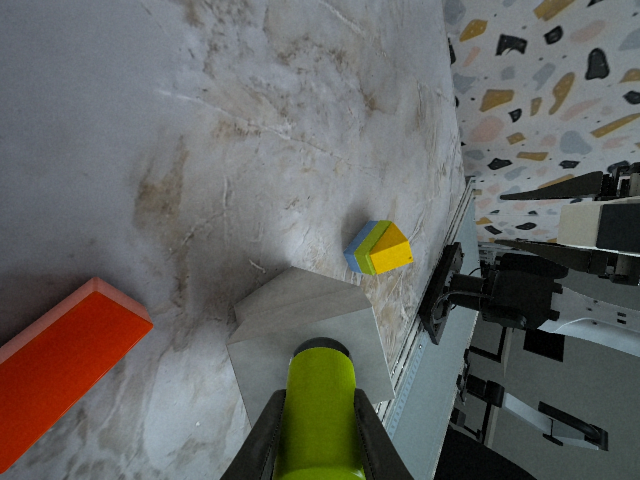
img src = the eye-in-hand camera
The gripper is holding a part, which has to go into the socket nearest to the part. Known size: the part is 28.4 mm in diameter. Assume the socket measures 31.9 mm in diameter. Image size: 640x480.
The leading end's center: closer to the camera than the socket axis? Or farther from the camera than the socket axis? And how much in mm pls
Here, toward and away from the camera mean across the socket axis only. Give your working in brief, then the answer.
Leading end at [321, 368], socket at [321, 368]
Gap along the axis ≈ 11.1 mm
Pushed straight in, it lands at [321, 354]
Its miss has a component of 14.0 px closer to the camera
Scale that way ≈ 1.96 px/mm
Offset = 14.0 / 1.96 = 7.1 mm
Answer: closer, 7.1 mm

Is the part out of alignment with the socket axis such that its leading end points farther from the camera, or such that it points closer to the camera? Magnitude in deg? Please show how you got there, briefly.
If it were straight, the part would be seen about 34° from end-on
It's seen about 54° from end-on
Its back end leans 54 - 34 = 20° farther from the camera, so its leading end points closer to the camera
Answer: closer, 20°

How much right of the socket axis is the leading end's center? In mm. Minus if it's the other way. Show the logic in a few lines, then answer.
Leading end at [321, 368], socket at [321, 368]
Gap along the axis ≈ 11.1 mm
Pushed straight in, it lands at [321, 354]
Its miss has a component of 0.3 px left
Scale that way ≈ 2.03 px/mm
Offset = 0.3 / 2.03 = 0.1 mm
Answer: -0.1
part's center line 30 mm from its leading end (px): [320, 457]
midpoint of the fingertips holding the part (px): [321, 399]
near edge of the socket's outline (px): [321, 336]
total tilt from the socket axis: 20°
